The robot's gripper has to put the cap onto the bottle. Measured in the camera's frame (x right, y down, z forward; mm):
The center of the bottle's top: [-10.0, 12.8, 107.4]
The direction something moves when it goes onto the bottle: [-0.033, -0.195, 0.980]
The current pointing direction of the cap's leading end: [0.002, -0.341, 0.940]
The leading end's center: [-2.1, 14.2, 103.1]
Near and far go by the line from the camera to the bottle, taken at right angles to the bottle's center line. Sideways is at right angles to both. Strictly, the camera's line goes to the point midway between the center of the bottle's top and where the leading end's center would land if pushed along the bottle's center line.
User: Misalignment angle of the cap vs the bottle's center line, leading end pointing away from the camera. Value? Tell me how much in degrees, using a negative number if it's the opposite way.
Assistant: -9
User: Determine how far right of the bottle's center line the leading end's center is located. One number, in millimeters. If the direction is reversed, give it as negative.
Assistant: 7.7
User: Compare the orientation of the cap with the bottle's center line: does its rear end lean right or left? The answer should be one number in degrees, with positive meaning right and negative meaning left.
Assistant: -1
